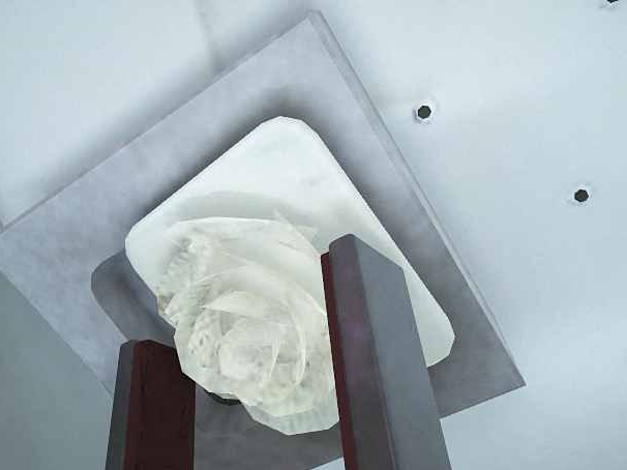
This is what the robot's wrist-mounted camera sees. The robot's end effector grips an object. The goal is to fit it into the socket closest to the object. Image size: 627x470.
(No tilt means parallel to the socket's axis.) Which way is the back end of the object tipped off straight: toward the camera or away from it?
The back end is tipped away from the camera.
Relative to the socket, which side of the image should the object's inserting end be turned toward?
Left
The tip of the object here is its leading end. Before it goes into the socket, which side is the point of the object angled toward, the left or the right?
It's angled toward the right.
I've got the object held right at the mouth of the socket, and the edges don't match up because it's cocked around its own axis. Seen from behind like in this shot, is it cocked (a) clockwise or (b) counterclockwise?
b
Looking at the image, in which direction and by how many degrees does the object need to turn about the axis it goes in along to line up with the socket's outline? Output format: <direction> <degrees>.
clockwise 4
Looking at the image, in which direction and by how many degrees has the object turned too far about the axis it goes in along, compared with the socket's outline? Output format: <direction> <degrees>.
counterclockwise 4
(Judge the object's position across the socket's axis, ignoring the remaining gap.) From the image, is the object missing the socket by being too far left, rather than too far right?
No
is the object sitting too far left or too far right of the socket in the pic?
too far right
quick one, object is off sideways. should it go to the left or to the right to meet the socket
to the left
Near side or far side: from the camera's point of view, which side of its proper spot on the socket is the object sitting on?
Near side
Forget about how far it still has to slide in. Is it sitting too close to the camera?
Yes
